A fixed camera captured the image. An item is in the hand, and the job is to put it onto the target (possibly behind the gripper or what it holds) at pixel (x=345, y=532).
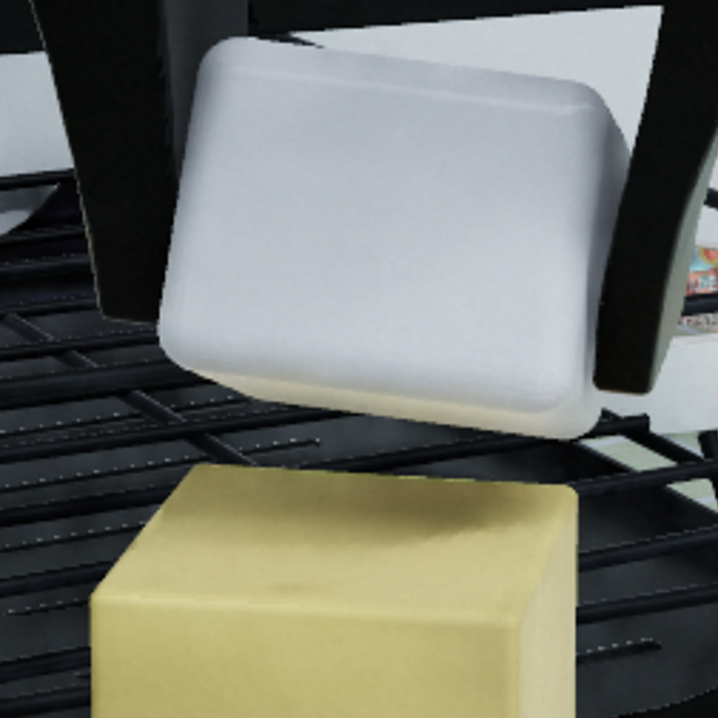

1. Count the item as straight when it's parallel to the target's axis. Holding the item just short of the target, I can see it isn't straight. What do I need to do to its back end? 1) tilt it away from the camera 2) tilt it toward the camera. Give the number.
2
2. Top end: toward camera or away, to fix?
toward
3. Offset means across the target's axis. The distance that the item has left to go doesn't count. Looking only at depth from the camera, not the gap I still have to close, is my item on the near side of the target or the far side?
It's on the far side.
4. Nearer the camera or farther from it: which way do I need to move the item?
Nearer the camera.
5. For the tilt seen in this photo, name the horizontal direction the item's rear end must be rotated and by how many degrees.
Left, 8°
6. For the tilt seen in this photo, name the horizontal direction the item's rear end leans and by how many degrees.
Right, 8°
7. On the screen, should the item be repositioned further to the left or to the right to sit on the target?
It should be repositioned further to the left.
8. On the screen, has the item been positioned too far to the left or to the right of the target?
It has been positioned too far to the right.
